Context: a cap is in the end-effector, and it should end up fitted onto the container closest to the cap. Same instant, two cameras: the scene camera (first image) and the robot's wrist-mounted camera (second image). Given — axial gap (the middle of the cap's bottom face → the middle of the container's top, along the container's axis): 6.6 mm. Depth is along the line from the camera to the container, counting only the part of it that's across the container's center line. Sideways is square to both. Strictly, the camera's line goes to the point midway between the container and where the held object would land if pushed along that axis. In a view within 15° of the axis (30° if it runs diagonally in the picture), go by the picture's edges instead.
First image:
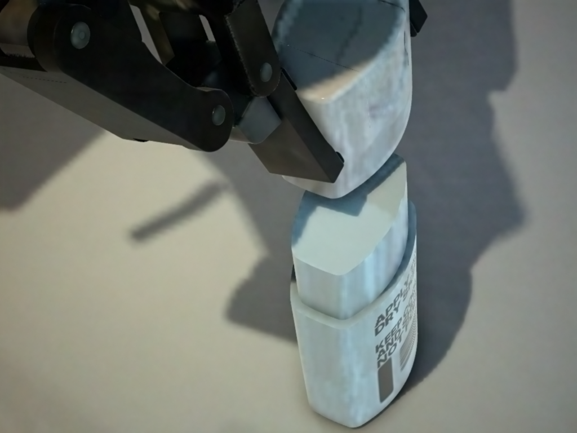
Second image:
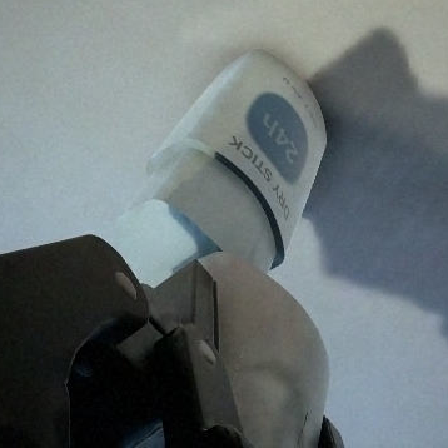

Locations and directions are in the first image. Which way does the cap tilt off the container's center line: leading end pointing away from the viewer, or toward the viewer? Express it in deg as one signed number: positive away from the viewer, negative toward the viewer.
-1
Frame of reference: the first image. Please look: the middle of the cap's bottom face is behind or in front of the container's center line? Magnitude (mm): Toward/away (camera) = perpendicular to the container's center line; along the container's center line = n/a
behind, 21 mm
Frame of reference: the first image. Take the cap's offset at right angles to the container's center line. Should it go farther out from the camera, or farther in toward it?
Farther in toward the camera, 21 mm.
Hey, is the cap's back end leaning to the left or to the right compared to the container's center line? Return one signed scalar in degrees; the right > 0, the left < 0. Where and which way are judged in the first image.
-1
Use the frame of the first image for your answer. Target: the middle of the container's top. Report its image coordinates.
[349, 205]
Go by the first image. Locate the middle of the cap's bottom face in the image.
[346, 125]
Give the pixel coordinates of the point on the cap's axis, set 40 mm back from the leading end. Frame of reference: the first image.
[336, 36]
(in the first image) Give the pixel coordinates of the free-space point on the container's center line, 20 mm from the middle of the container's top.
[345, 166]
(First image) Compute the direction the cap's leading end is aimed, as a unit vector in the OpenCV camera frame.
[0.09, 0.50, 0.86]
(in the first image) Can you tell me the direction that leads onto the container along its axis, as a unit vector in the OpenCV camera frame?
[0.08, 0.48, 0.87]
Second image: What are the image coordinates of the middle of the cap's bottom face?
[252, 329]
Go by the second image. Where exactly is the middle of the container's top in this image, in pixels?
[183, 271]
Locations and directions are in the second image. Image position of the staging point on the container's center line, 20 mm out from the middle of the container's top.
[153, 324]
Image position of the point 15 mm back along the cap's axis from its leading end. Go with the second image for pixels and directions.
[235, 373]
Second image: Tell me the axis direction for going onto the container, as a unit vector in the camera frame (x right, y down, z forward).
[0.23, -0.53, 0.82]
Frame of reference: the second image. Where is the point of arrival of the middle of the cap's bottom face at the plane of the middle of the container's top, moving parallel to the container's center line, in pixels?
[258, 312]
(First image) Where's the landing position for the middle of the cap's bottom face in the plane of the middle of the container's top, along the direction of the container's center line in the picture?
[347, 138]
